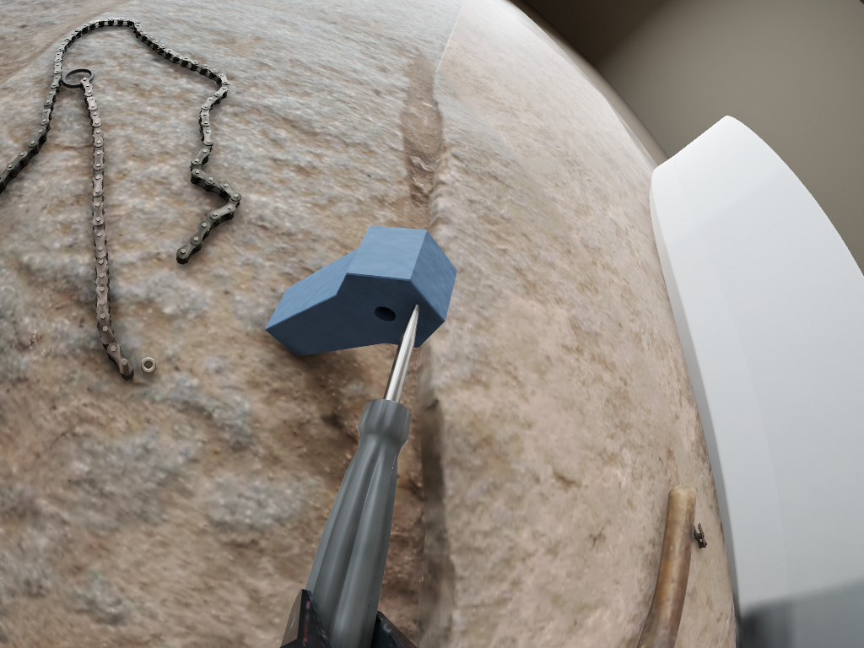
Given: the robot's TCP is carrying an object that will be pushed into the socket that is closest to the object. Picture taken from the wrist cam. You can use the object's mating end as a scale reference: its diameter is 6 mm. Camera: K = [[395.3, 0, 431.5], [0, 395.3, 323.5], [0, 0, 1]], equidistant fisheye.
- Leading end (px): (416, 306)

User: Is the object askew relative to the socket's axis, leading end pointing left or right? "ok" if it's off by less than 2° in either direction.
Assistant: ok
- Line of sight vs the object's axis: 45°
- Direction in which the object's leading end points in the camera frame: [0.16, -0.71, 0.68]
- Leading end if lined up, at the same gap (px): (384, 316)
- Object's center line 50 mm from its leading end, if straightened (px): (385, 411)
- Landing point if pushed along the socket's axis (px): (417, 303)

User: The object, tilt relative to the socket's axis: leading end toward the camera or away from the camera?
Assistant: Away

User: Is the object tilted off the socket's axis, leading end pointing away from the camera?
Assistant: Yes

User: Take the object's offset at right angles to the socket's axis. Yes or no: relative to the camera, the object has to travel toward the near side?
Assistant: No
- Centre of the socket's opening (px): (385, 314)
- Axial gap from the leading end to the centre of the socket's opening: 1.4 mm
